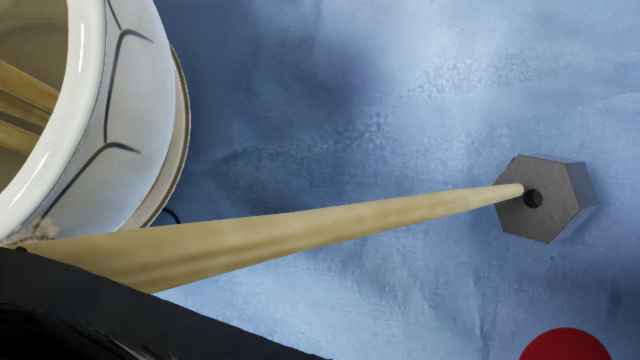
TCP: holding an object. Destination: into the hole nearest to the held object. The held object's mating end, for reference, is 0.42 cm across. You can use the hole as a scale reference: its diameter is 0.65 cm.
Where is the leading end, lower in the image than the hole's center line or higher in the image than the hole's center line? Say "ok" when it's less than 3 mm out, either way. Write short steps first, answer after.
Leading end at [518, 189], hole at [532, 198]
Gap along the axis ≈ 21.4 mm
Pushed straight in, it lands at [540, 186]
Its miss has a component of 11.2 px toward the top of the picture
Scale that way ≈ 3.04 px/mm
Offset = 11.2 / 3.04 = 3.7 mm
Answer: Higher
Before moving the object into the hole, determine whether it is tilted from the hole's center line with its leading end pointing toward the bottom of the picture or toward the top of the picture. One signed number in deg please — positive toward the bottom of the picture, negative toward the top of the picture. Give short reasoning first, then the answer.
Leading end at [518, 189]
50 mm back along its center line: [457, 201]
If it were straight, that would be at [450, 200]
The difference has a component of 1.9 px toward the bottom of the picture
At about 4.12 px/mm, that's 1.9 / 4.12 = 0.5 mm
Its tail end leans asin(0.5 / 50) = 1° that way, so its leading end points toward the top of the picture
Answer: -1
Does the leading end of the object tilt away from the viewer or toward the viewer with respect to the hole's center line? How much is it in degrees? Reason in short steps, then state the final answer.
Leading end at [518, 189]
50 mm back along its center line: [457, 201]
If it were straight, that would be at [450, 200]
The difference has a component of 6.2 px toward the viewer
At about 3.82 px/mm, that's 6.2 / 3.82 = 1.6 mm
Its tail end leans asin(1.6 / 50) = 2° that way, so its leading end points away from the viewer
Answer: Away, 2 degrees
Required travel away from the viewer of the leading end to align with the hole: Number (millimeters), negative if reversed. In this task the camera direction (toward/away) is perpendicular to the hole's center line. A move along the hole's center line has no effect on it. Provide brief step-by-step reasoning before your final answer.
Leading end at [518, 189], hole at [532, 198]
Gap along the axis ≈ 21.4 mm
Pushed straight in, it lands at [540, 186]
Its miss has a component of 10.2 px toward the viewer
Scale that way ≈ 3.02 px/mm
Offset = 10.2 / 3.02 = 3.4 mm
Answer: 3.4
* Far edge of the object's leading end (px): [512, 190]
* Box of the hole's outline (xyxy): [523, 189, 542, 208]
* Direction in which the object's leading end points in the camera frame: [0.54, -0.05, 0.84]
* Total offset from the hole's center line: 5.0 mm
